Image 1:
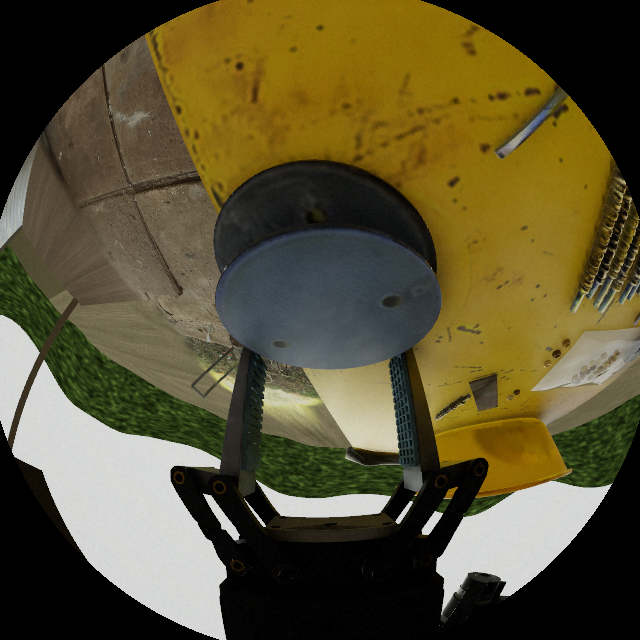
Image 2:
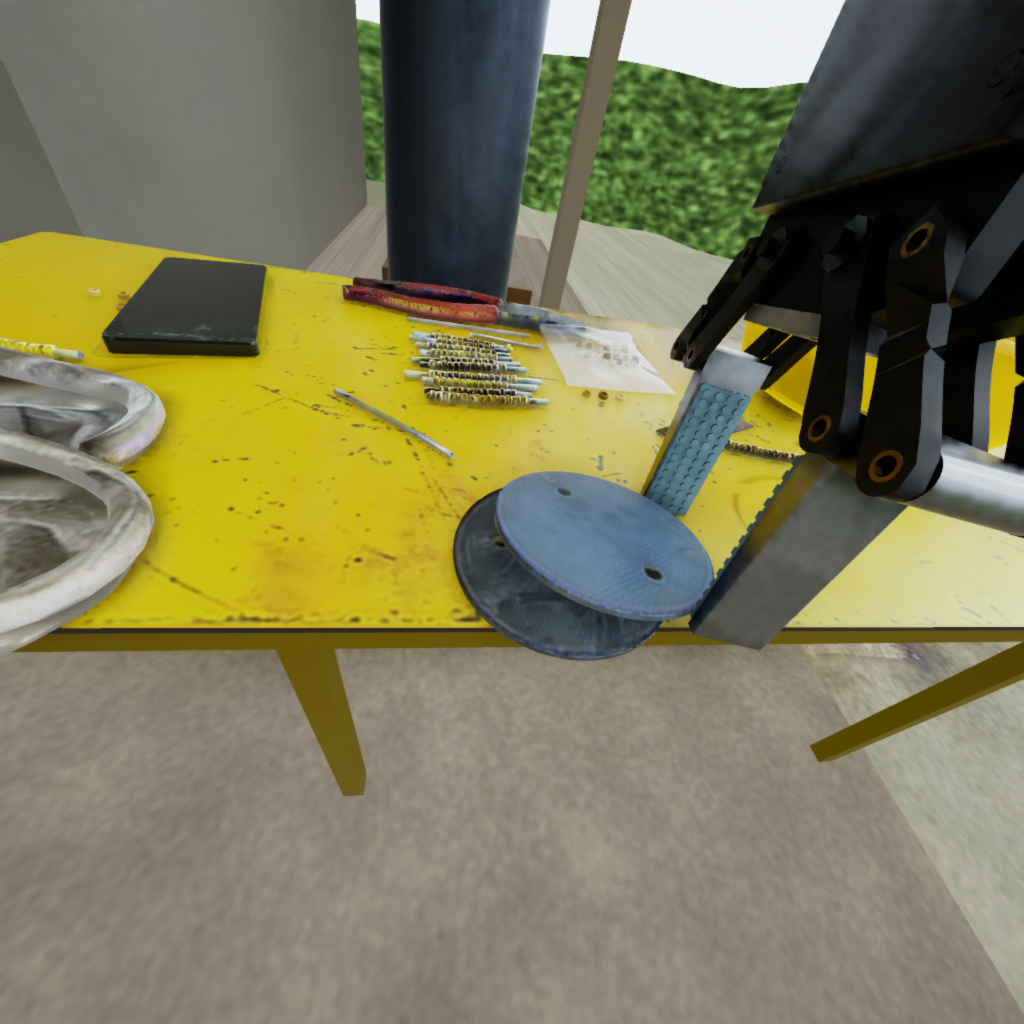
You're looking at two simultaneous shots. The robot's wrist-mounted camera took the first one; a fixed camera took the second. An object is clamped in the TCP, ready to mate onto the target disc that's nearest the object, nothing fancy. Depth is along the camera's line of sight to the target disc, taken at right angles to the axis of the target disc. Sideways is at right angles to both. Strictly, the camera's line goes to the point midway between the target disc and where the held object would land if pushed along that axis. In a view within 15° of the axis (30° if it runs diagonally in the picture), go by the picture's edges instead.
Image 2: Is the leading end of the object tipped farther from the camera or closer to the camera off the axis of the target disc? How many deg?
Closer, 10°
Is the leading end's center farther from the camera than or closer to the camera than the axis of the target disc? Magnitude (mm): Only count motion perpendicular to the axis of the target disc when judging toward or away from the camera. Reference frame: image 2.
Farther, 9.7 mm
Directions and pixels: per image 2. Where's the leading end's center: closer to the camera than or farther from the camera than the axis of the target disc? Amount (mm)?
Farther, 9.7 mm
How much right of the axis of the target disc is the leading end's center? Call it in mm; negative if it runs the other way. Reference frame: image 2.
10.6
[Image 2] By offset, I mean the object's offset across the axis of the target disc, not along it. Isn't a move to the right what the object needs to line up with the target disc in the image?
No
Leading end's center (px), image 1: (328, 321)
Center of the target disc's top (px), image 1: (317, 278)
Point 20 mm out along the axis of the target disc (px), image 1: (305, 319)
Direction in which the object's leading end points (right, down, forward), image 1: [0.02, -0.82, 0.57]
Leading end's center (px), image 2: (601, 532)
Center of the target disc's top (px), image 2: (563, 553)
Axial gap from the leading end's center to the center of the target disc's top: 9.5 mm
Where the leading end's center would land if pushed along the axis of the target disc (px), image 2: (594, 548)
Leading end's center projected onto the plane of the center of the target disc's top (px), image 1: (332, 303)
